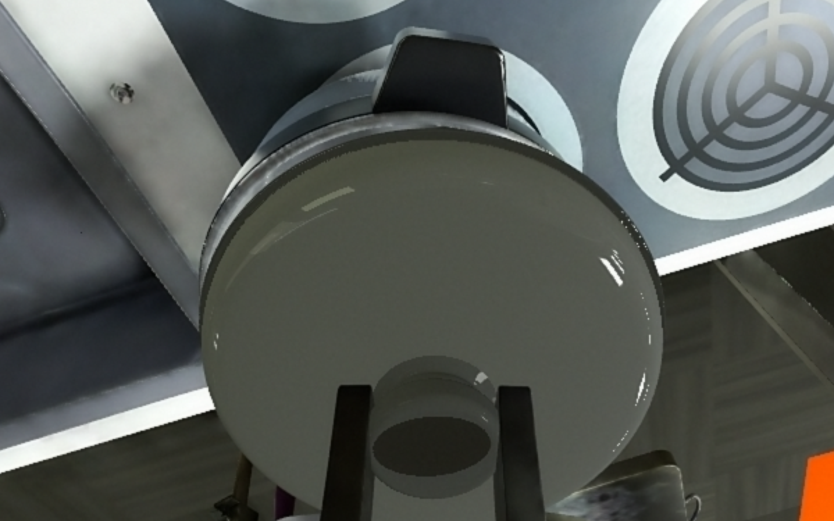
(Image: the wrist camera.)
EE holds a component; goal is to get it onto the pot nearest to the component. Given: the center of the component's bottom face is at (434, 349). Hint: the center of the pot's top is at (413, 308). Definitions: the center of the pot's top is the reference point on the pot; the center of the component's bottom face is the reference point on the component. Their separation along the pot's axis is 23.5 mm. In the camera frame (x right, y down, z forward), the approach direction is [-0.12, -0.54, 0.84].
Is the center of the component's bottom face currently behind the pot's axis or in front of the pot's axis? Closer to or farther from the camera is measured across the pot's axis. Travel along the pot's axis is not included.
In front
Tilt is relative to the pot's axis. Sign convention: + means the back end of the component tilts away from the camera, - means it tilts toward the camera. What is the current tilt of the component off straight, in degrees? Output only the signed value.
-7
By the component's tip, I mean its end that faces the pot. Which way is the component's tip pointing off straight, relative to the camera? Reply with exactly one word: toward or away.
away
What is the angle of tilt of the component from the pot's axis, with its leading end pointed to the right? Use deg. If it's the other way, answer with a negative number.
5
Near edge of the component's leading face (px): (414, 127)
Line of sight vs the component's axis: 38°
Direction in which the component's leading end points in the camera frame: [-0.02, -0.44, 0.90]
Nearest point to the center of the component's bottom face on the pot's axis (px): (418, 364)
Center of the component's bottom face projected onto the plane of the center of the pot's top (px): (427, 294)
